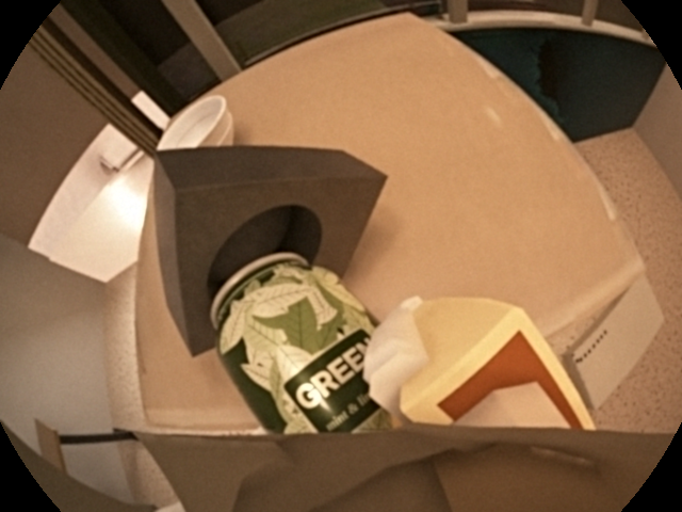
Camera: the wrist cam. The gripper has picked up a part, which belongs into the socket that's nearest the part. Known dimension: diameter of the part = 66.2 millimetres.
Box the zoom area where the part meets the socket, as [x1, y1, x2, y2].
[110, 80, 500, 470]
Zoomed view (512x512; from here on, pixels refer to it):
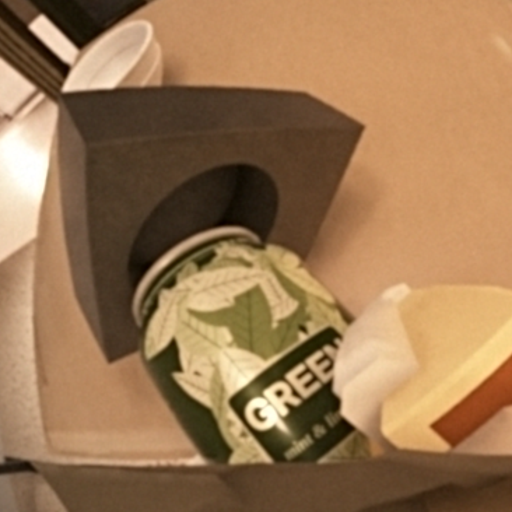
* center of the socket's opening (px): [210, 243]
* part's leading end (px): [200, 284]
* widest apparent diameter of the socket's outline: 180 px
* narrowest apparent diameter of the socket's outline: 107 px
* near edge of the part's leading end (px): [167, 251]
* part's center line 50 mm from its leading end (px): [284, 393]
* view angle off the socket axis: 55°
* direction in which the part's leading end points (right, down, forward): [-0.64, -0.63, 0.44]
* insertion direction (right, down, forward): [-0.68, -0.59, 0.43]
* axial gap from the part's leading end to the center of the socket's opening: 9.5 mm
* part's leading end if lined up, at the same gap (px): [224, 259]
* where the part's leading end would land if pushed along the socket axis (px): [186, 267]
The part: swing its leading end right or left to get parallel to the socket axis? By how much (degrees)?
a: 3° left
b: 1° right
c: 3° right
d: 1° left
a
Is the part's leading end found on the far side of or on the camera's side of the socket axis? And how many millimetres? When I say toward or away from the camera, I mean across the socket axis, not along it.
far side, 1.9 mm
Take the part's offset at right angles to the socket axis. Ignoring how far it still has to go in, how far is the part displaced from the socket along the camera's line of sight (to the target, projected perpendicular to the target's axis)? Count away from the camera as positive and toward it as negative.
+1.9 mm
